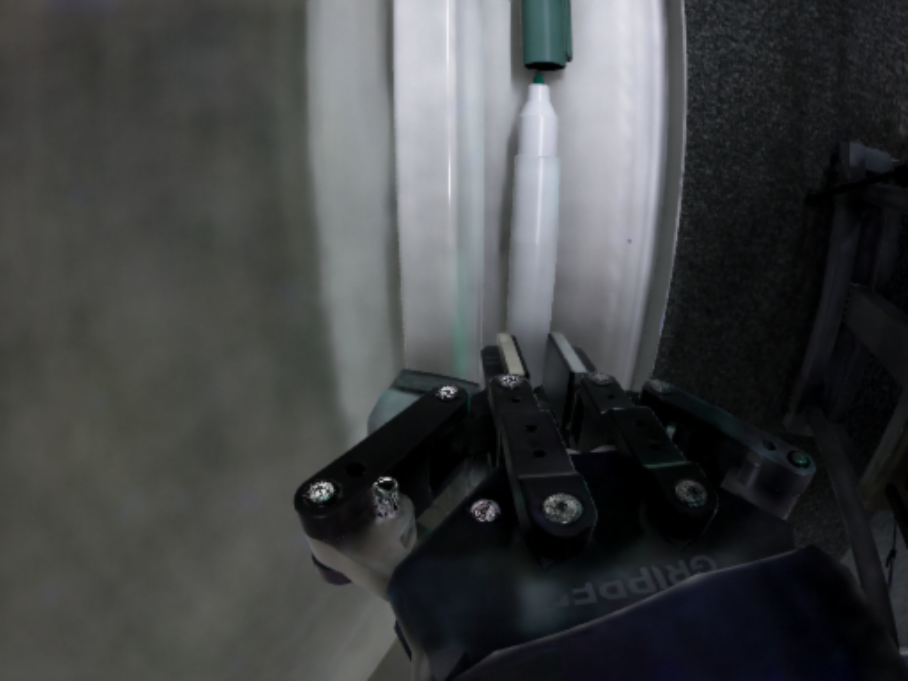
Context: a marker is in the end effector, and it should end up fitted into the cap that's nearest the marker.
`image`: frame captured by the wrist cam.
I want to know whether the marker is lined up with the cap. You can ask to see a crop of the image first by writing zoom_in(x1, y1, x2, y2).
zoom_in(470, 0, 650, 180)
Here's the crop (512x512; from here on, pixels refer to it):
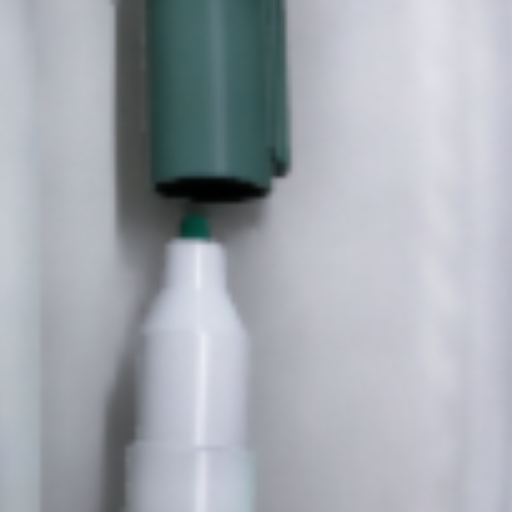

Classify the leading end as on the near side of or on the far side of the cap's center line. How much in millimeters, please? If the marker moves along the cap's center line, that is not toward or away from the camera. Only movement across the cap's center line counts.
Hard to tell from this view: somewhere between 10.0 mm to the near side and 2.0 mm to the far side. A closer look or another angle would help.

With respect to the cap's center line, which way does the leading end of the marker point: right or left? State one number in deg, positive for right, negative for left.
1

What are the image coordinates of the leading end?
(194, 214)

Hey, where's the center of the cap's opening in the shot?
(209, 189)

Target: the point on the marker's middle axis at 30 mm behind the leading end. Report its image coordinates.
(191, 448)

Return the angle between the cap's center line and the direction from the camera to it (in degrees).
77°

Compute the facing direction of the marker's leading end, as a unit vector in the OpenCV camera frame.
[0.00, -0.91, -0.41]

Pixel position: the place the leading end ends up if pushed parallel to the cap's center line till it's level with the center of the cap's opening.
(194, 187)
